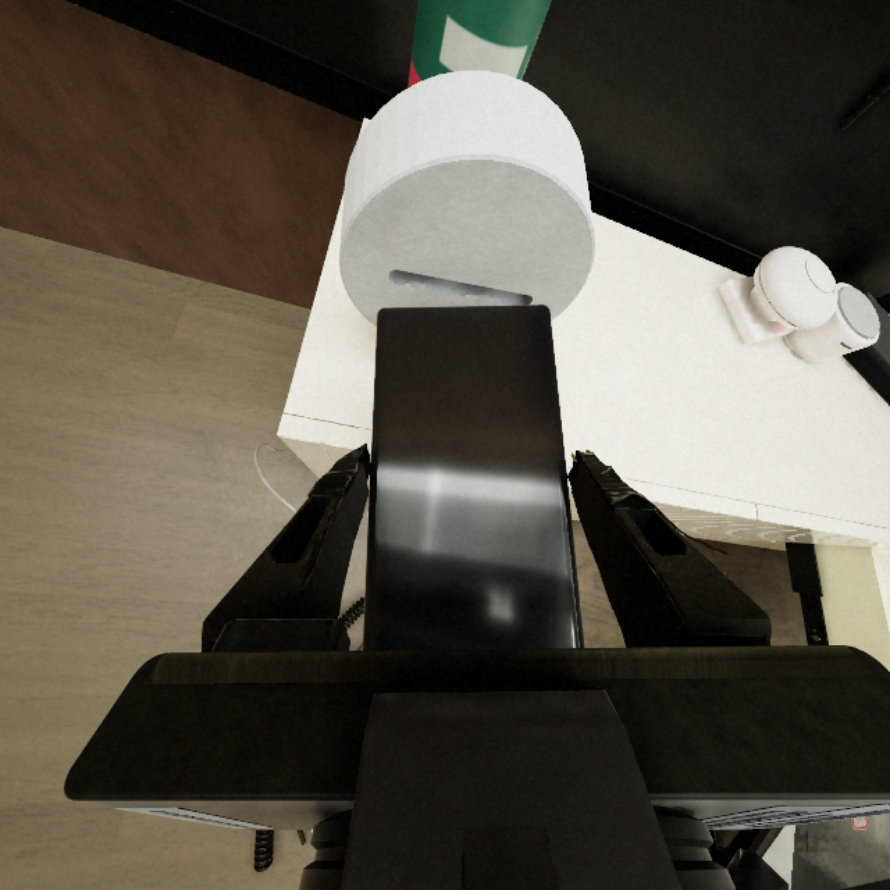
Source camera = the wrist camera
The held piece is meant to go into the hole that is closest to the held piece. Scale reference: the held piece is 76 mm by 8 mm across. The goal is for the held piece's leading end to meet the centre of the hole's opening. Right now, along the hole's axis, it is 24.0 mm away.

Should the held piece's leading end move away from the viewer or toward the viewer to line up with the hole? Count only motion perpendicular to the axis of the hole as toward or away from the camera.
Away

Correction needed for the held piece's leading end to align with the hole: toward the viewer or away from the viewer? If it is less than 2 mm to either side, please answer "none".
Away

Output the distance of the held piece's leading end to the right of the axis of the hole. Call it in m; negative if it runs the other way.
-0.0008

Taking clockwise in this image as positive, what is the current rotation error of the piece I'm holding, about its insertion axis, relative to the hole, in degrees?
-16°

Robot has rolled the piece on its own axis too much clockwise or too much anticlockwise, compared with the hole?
anticlockwise
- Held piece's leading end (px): [463, 308]
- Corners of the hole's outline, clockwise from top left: [389, 268], [535, 296], [526, 307], [387, 282]
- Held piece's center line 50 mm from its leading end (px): [466, 415]
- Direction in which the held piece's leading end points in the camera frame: [-0.01, -0.97, 0.23]
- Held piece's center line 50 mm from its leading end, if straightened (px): [466, 415]
